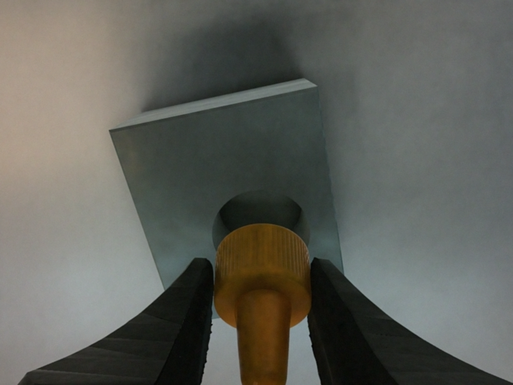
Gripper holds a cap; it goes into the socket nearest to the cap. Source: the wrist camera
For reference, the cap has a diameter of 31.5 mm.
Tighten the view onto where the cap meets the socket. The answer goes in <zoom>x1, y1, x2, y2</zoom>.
<zoom>90, 85, 390, 385</zoom>
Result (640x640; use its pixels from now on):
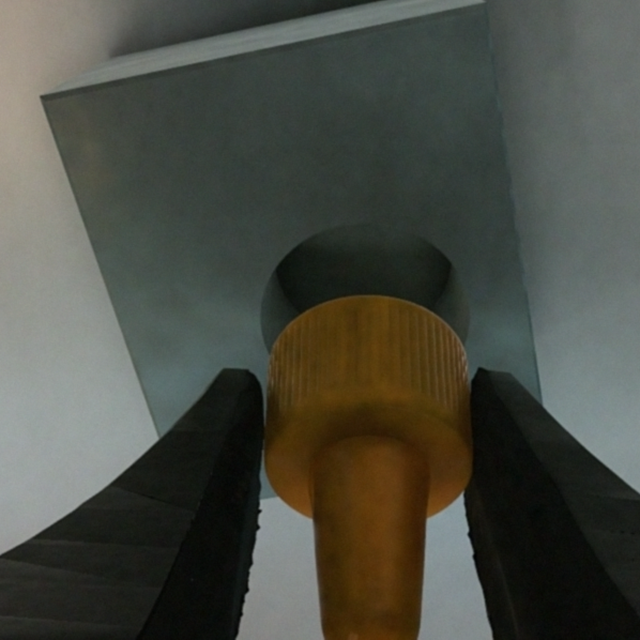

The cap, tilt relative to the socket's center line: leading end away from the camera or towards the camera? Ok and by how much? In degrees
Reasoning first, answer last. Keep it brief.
If it were straight, the cap would be seen about 31° from end-on
It's seen about 46° from end-on
Its tail end leans 46 - 31 = 15° away from the camera, so its leading end points towards the camera
Answer: Towards, 15 degrees

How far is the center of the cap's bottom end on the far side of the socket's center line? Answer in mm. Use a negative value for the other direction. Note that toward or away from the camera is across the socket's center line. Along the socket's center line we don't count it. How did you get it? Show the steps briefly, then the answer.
Leading end at (367, 367), socket at (365, 320)
Gap along the axis ≈ 16.2 mm
Pushed straight in, it lands at (366, 320)
Its miss has a component of 0.0 px away from the camera
Scale that way ≈ 4.99 px/mm
Offset = 0.0 / 4.99 = 0.0 mm
Answer: 0.0
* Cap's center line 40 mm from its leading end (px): (370, 613)
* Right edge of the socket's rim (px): (469, 317)
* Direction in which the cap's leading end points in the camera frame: [0.00, -0.59, 0.81]
